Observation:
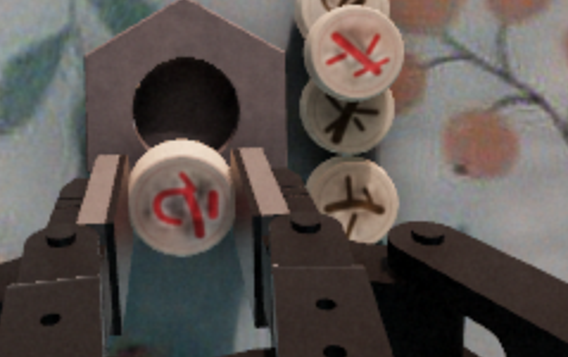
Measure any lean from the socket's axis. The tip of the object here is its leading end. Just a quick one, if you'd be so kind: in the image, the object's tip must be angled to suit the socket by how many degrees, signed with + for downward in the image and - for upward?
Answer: +12°
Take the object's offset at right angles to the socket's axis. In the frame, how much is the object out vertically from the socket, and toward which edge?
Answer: 17.5 mm, toward the bottom edge
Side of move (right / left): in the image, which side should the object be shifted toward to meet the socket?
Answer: Right
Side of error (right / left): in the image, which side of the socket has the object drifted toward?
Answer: Left
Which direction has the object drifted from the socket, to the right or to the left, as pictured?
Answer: It has drifted to the left.
